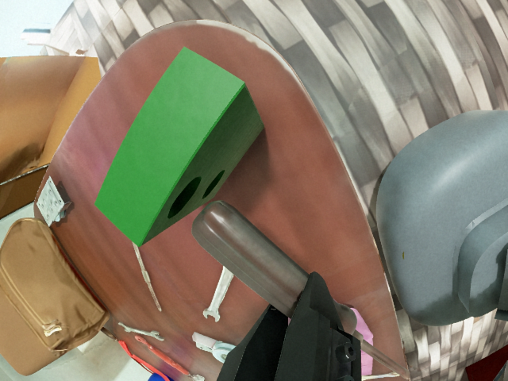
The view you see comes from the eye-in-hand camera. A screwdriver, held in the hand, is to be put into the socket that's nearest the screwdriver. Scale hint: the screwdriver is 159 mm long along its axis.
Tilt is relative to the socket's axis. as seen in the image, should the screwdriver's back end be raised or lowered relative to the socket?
it should be raised.

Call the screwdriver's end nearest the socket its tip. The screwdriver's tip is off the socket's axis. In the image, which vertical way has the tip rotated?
Up
